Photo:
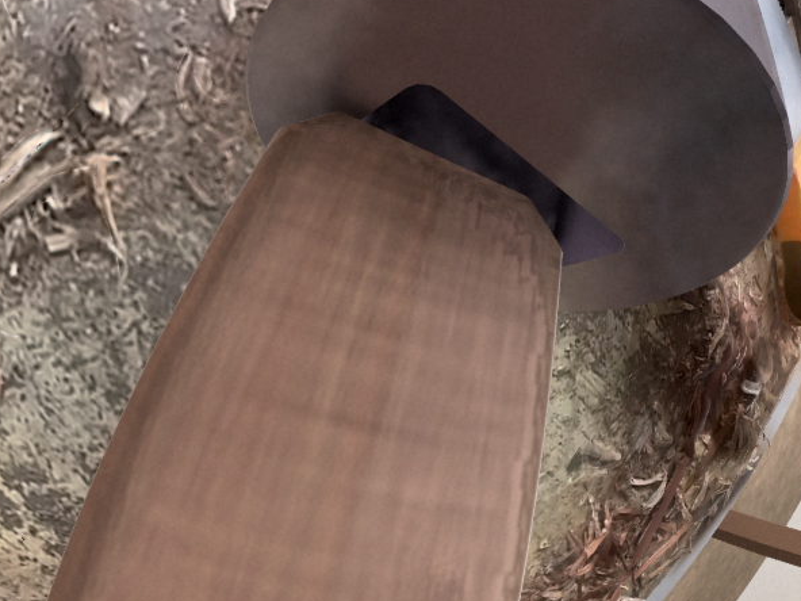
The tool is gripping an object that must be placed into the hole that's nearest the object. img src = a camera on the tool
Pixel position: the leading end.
x=420, y=180
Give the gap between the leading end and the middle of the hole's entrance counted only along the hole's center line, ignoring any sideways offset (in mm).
2.1
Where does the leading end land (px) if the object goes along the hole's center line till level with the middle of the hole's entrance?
x=424, y=170
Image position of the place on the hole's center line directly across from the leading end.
x=496, y=202
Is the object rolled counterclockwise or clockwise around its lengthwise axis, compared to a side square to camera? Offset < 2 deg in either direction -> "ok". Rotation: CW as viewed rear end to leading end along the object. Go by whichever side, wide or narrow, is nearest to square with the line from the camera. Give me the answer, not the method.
Clockwise
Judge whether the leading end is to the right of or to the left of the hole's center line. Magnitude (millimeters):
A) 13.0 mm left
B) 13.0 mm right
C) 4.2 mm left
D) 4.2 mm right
A
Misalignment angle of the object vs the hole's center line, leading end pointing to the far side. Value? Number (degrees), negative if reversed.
8
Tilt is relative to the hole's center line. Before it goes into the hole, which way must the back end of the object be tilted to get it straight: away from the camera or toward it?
The back end must be tilted 8° away from the camera.
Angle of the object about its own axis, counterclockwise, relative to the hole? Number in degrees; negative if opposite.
18
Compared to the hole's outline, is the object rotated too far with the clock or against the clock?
against
